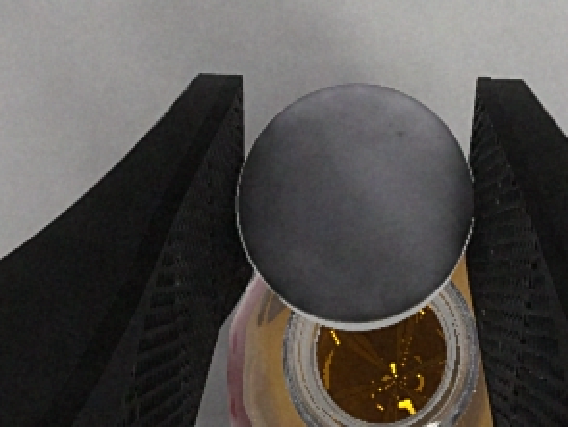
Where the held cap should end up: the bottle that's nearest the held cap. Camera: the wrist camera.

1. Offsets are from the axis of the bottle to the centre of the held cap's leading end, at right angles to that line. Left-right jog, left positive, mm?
-3 mm
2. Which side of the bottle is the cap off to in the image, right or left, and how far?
Left, 3 mm
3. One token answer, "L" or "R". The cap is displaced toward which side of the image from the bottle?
L
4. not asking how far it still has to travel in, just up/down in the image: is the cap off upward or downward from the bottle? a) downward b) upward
b
